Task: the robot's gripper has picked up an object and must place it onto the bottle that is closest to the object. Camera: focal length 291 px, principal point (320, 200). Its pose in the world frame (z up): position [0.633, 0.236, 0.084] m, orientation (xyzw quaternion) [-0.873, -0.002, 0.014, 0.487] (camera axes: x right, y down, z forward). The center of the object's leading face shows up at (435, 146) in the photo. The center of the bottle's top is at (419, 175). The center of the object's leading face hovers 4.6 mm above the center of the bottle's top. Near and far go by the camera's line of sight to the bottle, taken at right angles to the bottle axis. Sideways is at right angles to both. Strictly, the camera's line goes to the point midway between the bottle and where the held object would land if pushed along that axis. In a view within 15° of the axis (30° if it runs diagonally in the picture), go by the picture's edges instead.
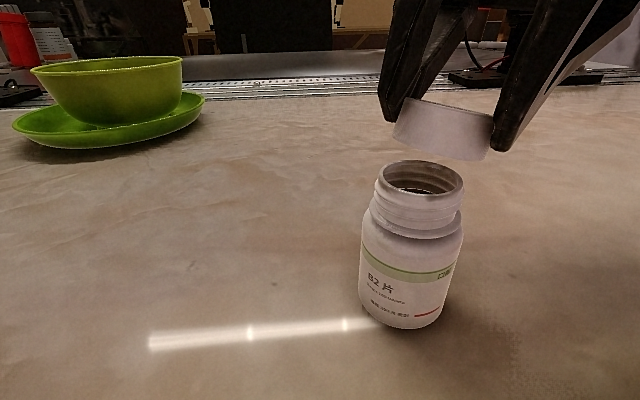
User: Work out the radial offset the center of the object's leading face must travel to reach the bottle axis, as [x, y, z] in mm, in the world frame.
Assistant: [-6.4, -9.1, 0.0]
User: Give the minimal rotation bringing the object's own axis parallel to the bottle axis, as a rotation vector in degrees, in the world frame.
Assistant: [8, -12, 0]
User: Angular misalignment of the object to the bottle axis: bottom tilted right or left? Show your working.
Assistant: Bottom at (435, 146)
10 mm back along its center line: (448, 111)
If it were straight, that would be at (442, 111)
The difference has a component of 5.9 px right
At about 3.92 px/mm, that's 5.9 / 3.92 = 1.5 mm
Its top leans asin(1.5 / 10) = 9° that way, so its bottom points left
So: left
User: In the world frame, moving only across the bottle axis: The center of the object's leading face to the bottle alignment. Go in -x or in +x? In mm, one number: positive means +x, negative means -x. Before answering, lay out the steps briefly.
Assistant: Move right ≈ -2.8 mm, along [0.94, -0.35, 0.00]
Move away from the camera ≈ -10.7 mm, along [0.35, 0.94, 0.00]
x: -2.8 × 0.94 + -10.7 × 0.35 = -6.4 mm
So: -6.4
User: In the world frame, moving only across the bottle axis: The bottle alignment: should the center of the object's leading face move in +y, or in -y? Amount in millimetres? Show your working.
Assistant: Move right ≈ -2.8 mm, along [0.94, -0.35, 0.00]
Move away from the camera ≈ -10.7 mm, along [0.35, 0.94, 0.00]
y: -2.8 × -0.35 + -10.7 × 0.94 = -9.1 mm
So: -y, 9.1 mm
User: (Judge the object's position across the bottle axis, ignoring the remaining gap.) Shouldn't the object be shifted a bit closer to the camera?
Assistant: Yes
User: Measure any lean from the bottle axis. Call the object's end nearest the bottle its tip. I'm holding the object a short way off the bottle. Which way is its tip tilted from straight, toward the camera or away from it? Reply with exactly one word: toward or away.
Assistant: toward
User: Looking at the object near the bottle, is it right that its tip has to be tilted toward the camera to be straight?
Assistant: No
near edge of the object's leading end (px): (436, 155)
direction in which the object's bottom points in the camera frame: [-0.19, 0.90, 0.40]
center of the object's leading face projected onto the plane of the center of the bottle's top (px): (432, 161)
